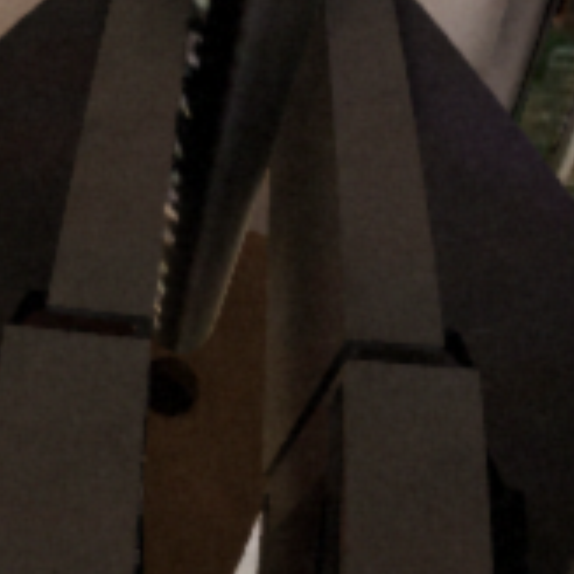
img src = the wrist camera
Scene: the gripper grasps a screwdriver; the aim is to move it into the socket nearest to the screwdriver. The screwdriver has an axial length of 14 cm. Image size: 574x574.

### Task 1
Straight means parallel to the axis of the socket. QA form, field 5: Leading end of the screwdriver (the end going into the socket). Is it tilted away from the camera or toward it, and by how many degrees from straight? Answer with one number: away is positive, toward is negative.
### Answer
-1.5°
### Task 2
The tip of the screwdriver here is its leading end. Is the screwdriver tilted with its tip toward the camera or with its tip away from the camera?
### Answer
It's tilted 1.5° with its tip toward the camera.
